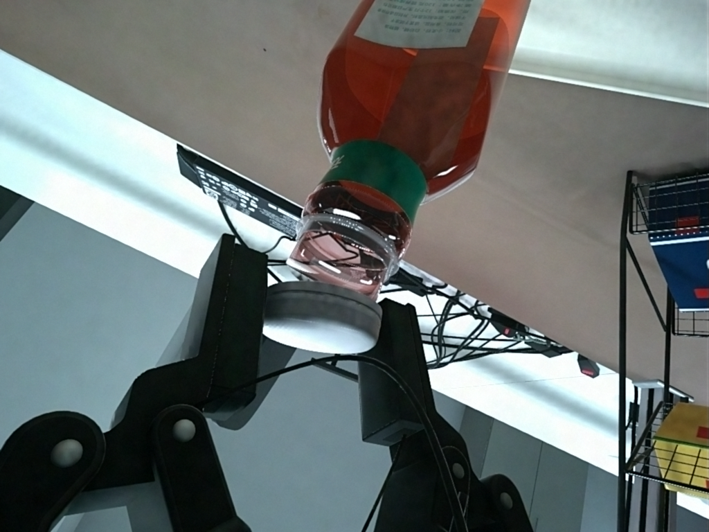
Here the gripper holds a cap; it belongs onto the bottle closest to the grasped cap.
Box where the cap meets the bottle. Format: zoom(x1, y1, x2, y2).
zoom(200, 180, 430, 410)
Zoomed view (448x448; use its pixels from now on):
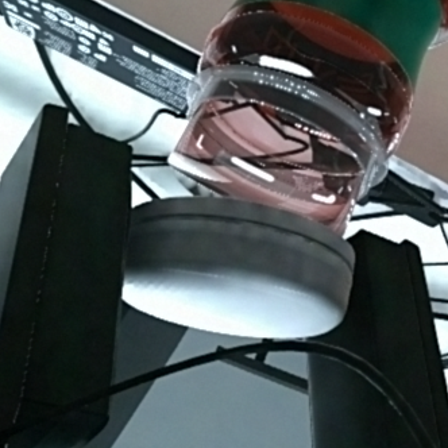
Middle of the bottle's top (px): (255, 199)
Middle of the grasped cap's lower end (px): (238, 242)
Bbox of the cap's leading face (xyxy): [122, 195, 354, 279]
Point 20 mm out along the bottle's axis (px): (211, 297)
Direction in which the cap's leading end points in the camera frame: [0.13, -0.90, 0.42]
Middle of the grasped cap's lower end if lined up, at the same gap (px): (231, 251)
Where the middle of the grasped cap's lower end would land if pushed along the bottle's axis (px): (262, 188)
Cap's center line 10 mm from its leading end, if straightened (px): (215, 295)
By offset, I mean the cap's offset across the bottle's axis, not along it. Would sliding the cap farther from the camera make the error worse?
No
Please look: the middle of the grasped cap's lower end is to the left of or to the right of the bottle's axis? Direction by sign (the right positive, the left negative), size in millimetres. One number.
0.4
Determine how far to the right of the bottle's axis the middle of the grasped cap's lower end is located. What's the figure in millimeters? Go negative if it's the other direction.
0.4
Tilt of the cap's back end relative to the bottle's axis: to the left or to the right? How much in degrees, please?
14° right
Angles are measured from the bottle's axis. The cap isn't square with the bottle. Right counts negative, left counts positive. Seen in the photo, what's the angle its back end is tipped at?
-14°
